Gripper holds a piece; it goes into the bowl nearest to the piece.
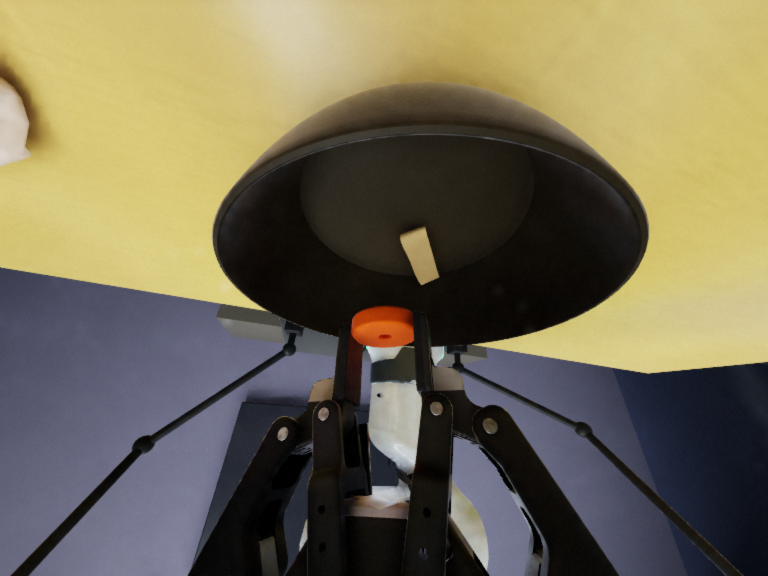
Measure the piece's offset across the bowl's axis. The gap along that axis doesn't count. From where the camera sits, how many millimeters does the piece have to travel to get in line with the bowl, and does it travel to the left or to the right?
12 mm, to the right

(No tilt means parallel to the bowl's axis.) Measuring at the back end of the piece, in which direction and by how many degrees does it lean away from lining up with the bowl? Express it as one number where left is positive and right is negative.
-4.6°

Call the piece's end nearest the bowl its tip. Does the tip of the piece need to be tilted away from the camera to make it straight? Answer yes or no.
no

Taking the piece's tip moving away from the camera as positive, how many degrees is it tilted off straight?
5.2°

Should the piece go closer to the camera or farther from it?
Closer

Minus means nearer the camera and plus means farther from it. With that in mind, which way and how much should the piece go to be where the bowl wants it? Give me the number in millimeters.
-18 mm
